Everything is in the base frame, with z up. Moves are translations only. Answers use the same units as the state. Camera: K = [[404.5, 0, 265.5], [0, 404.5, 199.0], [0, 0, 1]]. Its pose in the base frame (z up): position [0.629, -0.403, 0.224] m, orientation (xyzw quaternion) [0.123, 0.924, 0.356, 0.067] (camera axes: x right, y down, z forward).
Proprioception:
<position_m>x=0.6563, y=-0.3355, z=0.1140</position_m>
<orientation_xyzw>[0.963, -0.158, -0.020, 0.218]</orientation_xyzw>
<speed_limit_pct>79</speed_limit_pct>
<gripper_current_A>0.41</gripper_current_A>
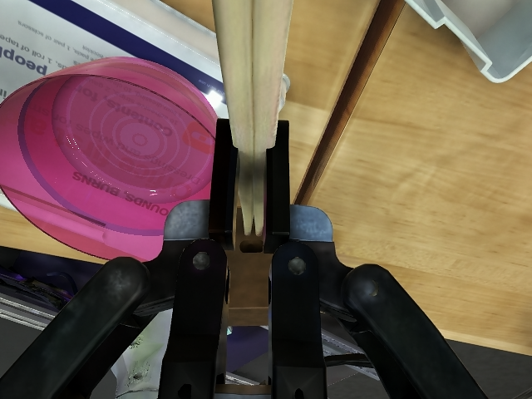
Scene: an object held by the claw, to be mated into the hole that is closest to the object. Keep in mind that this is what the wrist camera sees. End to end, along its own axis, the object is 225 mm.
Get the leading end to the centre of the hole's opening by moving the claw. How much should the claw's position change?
x=0.0013, y=0.0033, z=0.0072
